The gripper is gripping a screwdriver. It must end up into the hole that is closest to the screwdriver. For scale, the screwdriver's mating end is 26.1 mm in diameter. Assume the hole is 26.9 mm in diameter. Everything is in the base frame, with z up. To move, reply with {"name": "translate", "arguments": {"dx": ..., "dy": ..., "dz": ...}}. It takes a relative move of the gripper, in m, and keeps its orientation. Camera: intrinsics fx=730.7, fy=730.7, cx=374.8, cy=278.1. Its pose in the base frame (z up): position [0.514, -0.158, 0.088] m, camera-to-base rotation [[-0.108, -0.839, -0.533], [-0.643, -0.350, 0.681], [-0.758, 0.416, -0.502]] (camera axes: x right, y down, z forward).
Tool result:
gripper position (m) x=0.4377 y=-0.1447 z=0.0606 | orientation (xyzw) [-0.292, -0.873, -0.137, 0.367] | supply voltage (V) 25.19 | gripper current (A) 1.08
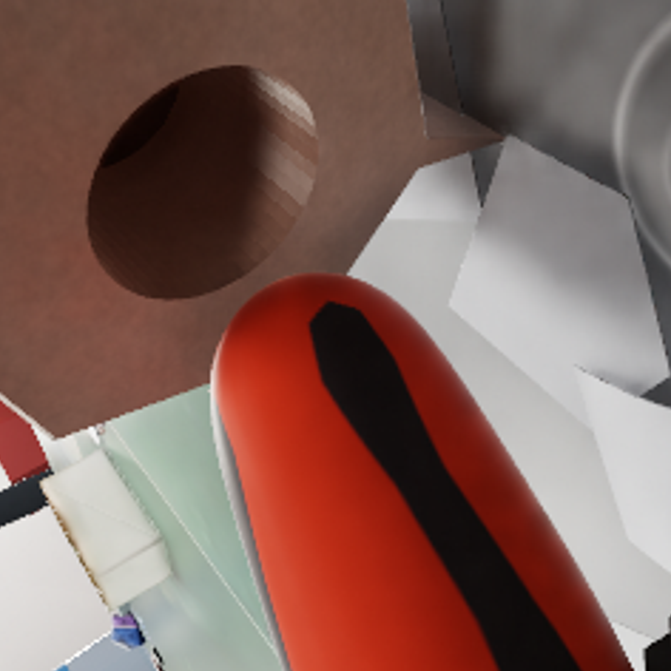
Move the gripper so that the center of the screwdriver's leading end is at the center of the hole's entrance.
{"name": "translate", "arguments": {"dx": 0.0153, "dy": 0.0029, "dz": 0.0040}}
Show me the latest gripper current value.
1.08 A
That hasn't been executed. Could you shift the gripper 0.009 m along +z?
{"name": "translate", "arguments": {"dx": 0.0000, "dy": 0.0000, "dz": 0.0090}}
